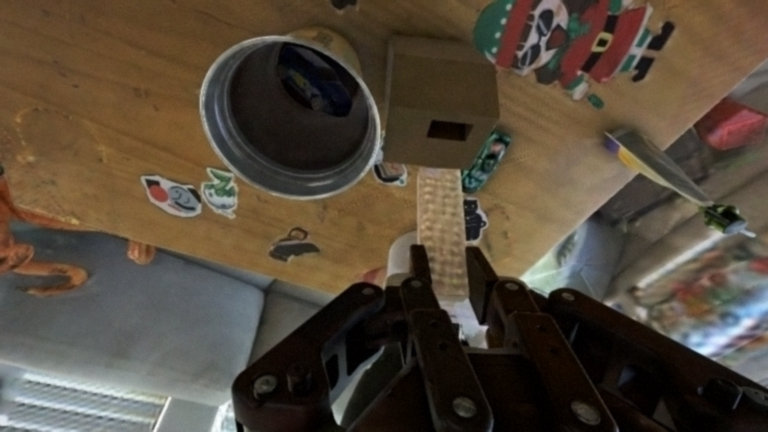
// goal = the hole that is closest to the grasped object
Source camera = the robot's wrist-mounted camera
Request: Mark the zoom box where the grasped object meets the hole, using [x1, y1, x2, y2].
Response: [350, 70, 620, 340]
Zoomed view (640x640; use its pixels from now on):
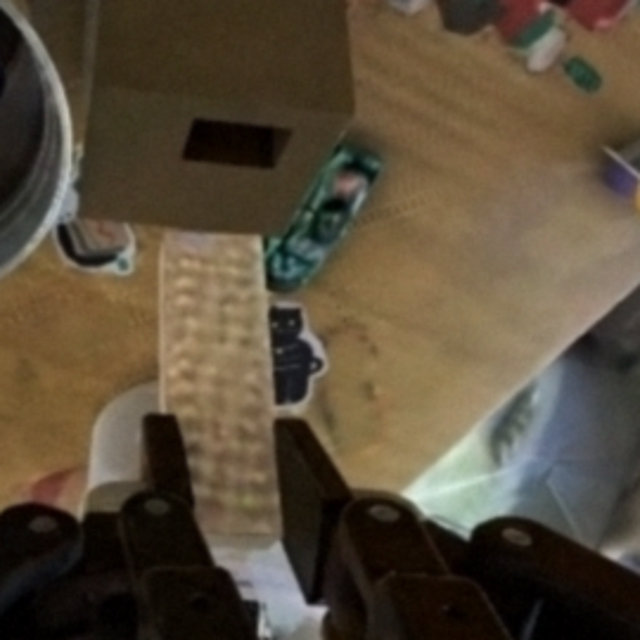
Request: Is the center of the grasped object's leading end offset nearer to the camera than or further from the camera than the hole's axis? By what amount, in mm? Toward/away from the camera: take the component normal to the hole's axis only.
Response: 0.5 mm further
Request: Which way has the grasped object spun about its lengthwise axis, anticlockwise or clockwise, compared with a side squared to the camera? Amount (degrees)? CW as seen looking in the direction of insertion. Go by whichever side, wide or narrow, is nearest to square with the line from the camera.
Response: 9° clockwise
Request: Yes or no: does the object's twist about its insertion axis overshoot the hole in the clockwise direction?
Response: No
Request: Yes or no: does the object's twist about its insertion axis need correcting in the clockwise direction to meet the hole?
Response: Yes
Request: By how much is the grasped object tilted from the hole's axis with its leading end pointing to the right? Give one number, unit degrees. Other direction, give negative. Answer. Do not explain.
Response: -2
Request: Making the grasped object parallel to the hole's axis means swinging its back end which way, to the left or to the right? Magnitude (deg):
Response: 2° left
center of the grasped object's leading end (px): (208, 249)
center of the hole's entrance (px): (235, 145)
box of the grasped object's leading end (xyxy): [158, 231, 261, 265]
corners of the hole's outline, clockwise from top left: (193, 118), (293, 129), (274, 169), (180, 159)
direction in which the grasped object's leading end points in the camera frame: [0.04, -0.89, 0.45]
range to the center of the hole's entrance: 21.9 cm
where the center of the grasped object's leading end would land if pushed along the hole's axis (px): (209, 147)
